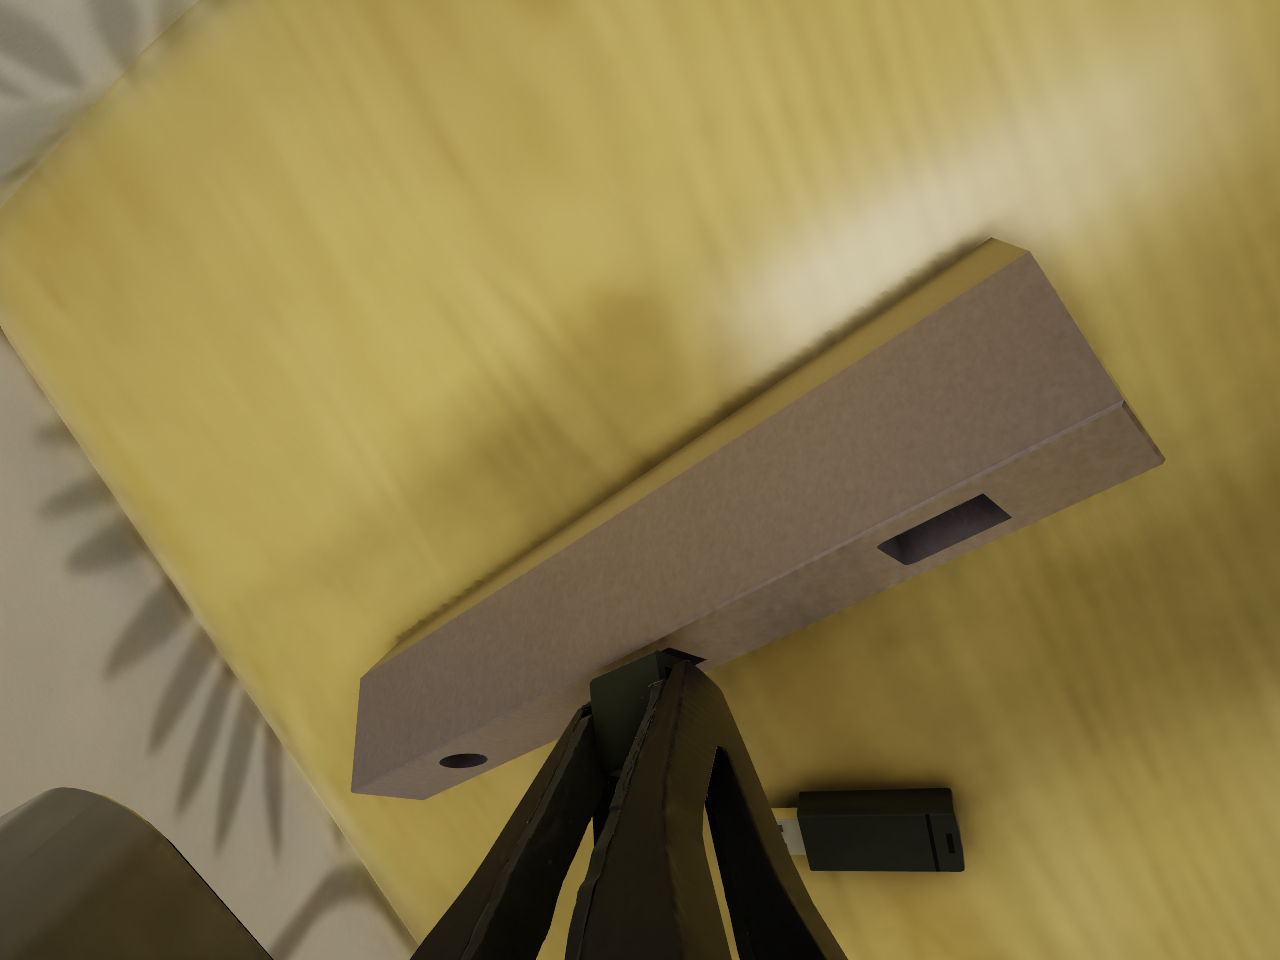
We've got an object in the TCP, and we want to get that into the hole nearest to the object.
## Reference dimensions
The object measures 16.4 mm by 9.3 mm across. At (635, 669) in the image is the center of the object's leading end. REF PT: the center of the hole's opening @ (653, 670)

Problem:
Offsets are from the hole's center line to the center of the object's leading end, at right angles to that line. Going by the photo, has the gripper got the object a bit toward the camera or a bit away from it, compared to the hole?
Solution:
A bit toward the camera, 9.8 mm.

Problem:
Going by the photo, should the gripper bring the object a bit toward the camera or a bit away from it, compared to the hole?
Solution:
A bit away from the camera, 9.8 mm.

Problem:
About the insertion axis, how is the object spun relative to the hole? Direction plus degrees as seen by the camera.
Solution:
CW 5°

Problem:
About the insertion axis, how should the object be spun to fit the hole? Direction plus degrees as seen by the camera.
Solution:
CCW 5°

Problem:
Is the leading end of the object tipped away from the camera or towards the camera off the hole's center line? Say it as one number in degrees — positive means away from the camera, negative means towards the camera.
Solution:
-1

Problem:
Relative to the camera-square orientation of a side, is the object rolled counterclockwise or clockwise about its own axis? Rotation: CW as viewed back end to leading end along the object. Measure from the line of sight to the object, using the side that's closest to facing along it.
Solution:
Counterclockwise

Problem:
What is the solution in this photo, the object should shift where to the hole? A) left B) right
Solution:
B

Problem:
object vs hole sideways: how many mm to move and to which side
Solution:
3.5 mm, right
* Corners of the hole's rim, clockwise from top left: (601, 680), (669, 647), (707, 659), (640, 690)
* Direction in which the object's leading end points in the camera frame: [-0.15, -0.81, 0.56]
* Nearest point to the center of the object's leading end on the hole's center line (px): (656, 686)
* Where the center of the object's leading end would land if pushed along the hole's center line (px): (633, 653)
